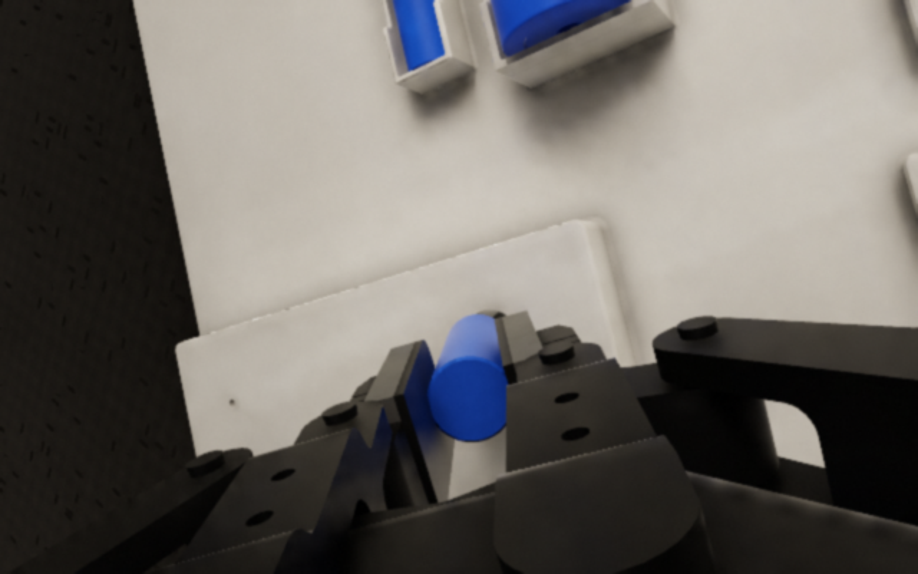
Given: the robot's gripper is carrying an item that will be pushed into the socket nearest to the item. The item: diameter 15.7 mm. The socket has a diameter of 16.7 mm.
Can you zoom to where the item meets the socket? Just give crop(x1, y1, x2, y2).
crop(180, 220, 510, 550)
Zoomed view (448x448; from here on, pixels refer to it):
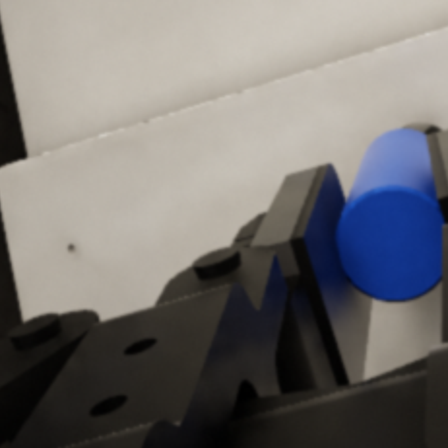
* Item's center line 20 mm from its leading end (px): (400, 195)
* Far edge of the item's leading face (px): (363, 184)
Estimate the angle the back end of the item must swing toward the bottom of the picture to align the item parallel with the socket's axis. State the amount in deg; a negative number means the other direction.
-11
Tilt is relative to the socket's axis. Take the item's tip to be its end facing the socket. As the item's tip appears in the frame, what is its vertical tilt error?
Tip tilted up
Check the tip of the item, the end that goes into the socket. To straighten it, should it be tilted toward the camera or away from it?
Toward the camera
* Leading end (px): (403, 171)
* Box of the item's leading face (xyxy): [360, 128, 447, 213]
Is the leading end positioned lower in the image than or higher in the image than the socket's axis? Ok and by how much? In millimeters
0.3 mm higher
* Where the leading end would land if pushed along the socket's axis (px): (420, 167)
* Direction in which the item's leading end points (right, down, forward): [0.05, -0.12, 0.99]
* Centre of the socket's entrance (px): (421, 168)
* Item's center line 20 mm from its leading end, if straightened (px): (345, 184)
